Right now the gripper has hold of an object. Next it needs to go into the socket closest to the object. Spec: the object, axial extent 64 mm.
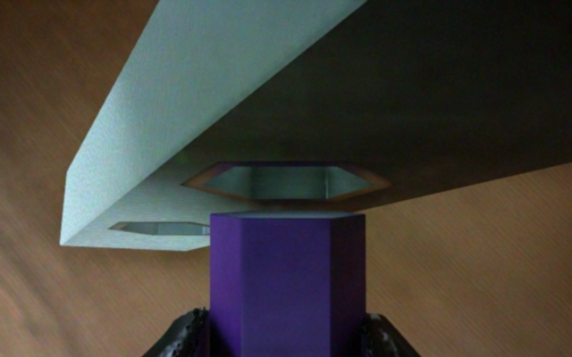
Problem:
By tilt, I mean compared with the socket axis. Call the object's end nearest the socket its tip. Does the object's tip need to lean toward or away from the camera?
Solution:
It needs to lean away from the camera.
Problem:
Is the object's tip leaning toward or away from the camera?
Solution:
It's leaning toward the camera.
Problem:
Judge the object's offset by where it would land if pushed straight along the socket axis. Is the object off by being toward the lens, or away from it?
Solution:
Away from the lens, 6 mm.
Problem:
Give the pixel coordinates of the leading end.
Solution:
[287, 213]
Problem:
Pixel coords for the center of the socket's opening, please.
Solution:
[287, 184]
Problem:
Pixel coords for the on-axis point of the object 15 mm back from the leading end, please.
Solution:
[287, 295]
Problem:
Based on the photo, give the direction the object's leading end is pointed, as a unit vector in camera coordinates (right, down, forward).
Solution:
[0.00, -1.00, 0.01]
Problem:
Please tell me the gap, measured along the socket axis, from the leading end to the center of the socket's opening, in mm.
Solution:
4 mm
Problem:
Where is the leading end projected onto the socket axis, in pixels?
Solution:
[287, 207]
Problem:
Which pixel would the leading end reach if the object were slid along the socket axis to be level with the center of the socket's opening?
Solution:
[287, 192]
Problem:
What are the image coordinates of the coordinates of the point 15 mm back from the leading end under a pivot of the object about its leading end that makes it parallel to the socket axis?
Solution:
[287, 297]
